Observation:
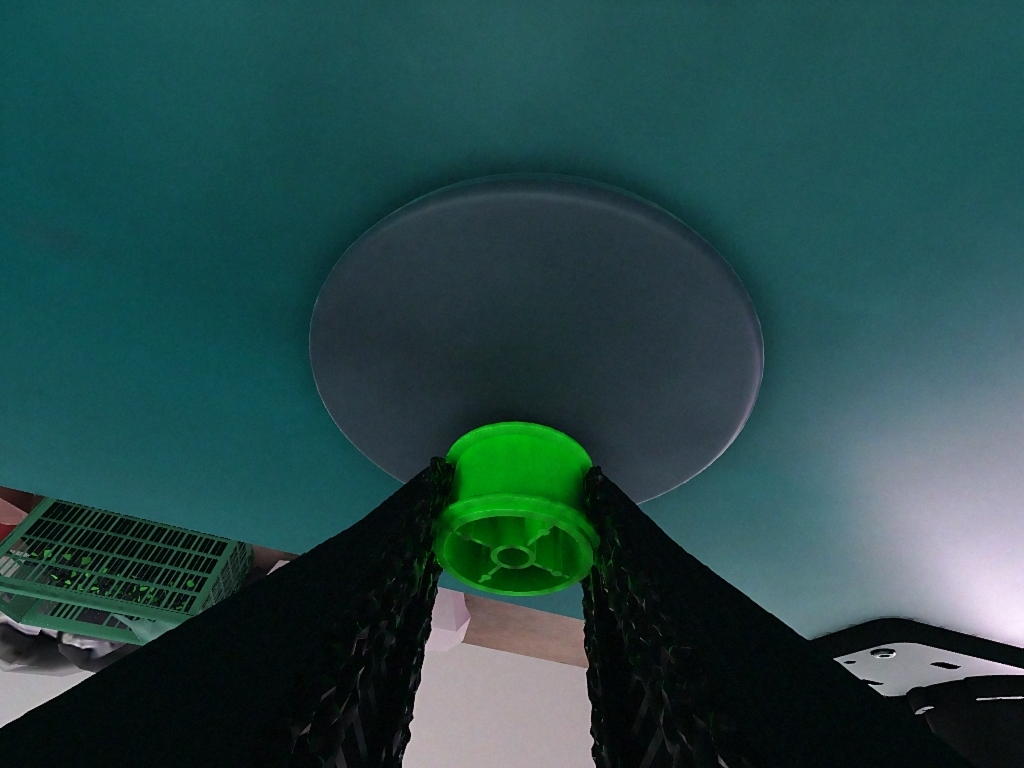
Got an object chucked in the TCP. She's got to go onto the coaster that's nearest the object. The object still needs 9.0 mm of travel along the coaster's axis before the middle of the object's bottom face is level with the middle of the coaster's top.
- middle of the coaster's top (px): (526, 416)
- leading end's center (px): (518, 470)
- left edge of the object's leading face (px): (446, 465)
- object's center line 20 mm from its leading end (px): (513, 549)
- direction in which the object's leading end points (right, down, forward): [0.06, -0.62, 0.78]
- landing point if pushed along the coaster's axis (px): (521, 440)
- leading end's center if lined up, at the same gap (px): (524, 447)
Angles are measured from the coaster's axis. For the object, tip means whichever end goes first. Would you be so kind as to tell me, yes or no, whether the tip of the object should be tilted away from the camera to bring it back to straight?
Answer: No
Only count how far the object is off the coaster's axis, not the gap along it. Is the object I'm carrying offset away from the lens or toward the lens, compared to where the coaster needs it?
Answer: It's offset away from the lens.
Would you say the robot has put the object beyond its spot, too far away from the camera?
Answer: Yes
